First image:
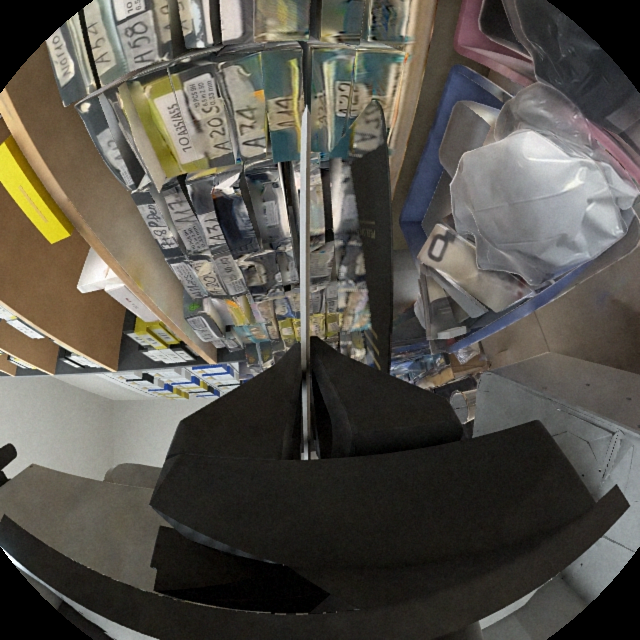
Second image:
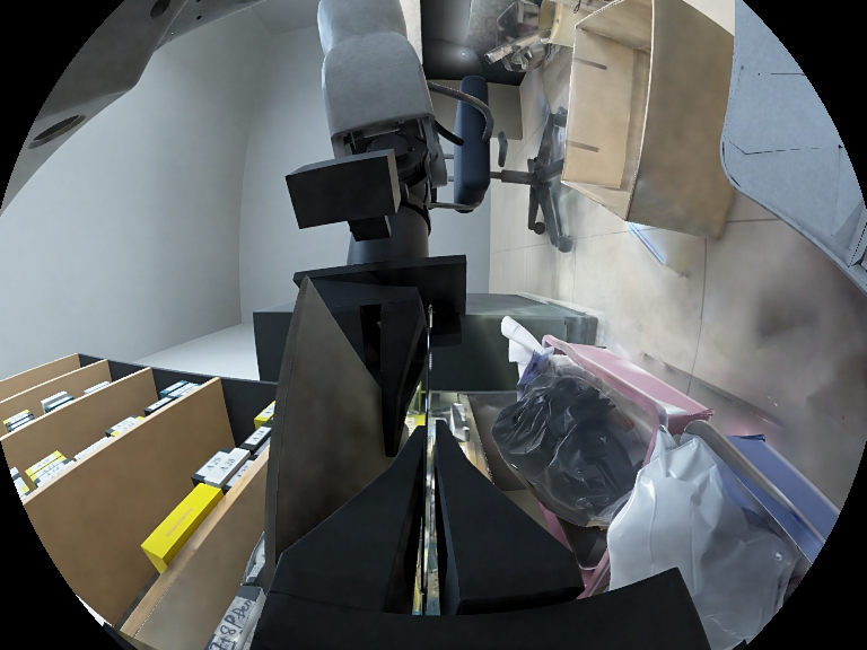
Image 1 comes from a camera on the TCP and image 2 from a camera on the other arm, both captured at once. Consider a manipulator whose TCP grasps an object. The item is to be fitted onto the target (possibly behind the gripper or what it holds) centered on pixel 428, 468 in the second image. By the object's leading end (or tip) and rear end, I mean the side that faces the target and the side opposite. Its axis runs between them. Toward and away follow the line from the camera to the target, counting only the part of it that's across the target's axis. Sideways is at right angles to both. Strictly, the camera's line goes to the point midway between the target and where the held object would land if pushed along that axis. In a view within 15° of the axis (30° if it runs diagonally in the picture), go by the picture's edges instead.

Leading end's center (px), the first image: (307, 360)
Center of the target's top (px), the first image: (355, 342)
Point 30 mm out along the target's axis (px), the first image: (290, 350)
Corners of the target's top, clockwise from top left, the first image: (376, 88), (372, 520), (343, 422), (326, 154)
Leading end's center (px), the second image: (382, 471)
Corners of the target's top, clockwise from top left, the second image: (429, 291), (429, 428), (427, 530), (421, 606)
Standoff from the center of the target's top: 22.7 mm
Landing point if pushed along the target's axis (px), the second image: (427, 473)
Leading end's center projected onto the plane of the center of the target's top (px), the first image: (354, 354)
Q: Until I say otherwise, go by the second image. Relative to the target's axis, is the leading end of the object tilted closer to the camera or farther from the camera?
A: Closer
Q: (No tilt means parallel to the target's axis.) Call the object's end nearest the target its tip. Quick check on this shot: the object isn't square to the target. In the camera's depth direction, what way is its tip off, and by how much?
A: Toward the camera, 5°
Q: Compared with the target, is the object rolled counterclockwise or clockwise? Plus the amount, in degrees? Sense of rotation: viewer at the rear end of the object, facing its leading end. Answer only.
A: 0 deg
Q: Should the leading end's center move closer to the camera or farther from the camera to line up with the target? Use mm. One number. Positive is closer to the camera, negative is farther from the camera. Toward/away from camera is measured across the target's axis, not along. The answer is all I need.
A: -8.7
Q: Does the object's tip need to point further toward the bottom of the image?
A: Yes
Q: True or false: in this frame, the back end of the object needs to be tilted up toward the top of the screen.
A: True
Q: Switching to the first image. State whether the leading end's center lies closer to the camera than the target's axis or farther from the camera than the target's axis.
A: Farther
